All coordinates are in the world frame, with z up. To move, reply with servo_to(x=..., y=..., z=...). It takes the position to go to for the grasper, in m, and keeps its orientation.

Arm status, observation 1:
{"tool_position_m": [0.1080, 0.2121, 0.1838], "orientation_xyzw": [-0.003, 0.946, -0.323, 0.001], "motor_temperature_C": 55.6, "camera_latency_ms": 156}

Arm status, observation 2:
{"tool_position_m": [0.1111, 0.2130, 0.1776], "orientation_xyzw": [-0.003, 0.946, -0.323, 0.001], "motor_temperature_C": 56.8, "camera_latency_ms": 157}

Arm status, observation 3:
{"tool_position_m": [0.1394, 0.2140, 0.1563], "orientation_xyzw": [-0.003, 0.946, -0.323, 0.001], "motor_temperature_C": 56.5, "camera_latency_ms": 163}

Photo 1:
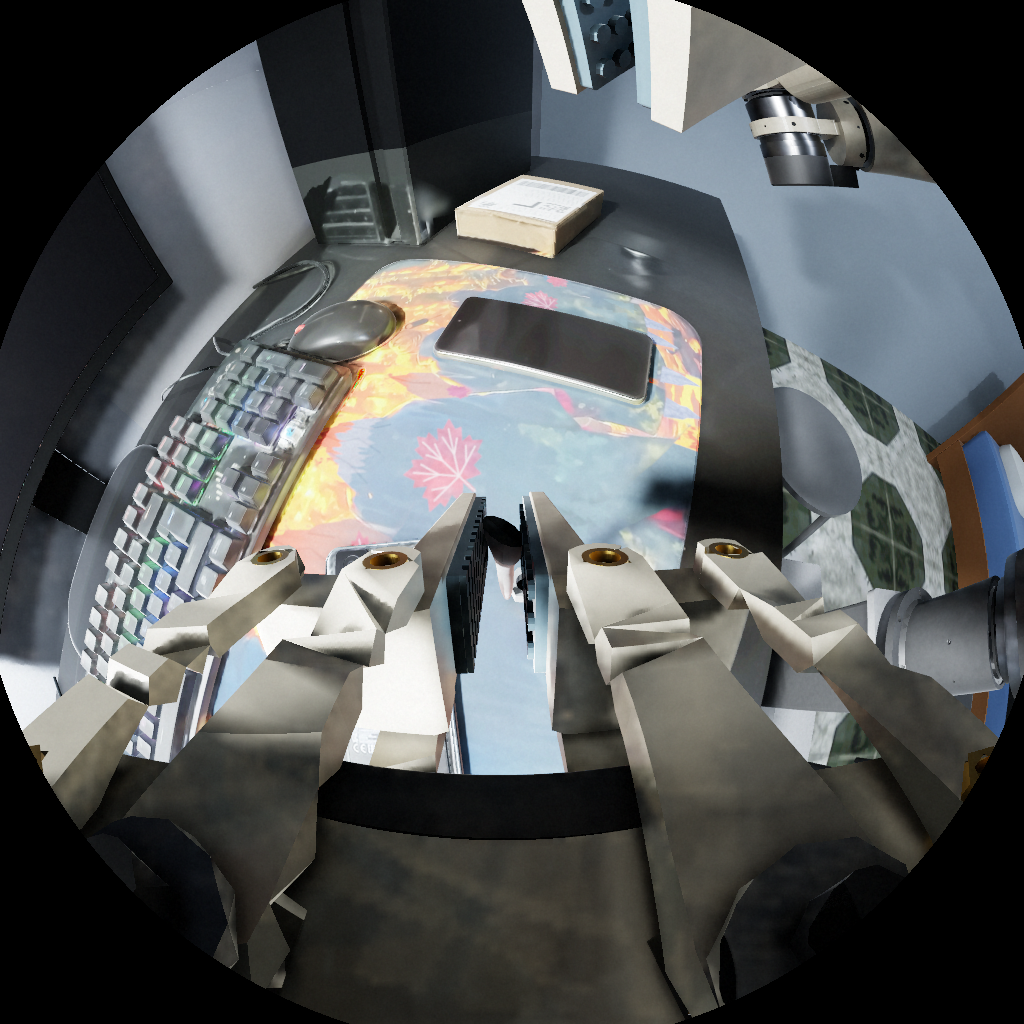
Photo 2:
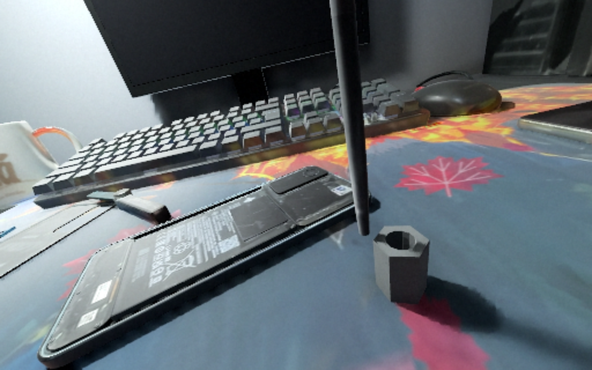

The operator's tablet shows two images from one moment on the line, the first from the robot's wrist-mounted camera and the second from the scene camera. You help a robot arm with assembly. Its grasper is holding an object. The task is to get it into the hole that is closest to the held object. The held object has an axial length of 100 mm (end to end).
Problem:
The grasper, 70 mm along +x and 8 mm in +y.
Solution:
servo_to(x=0.2094, y=0.2220, z=0.1563)
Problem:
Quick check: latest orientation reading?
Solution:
[-0.003, 0.946, -0.323, 0.001]
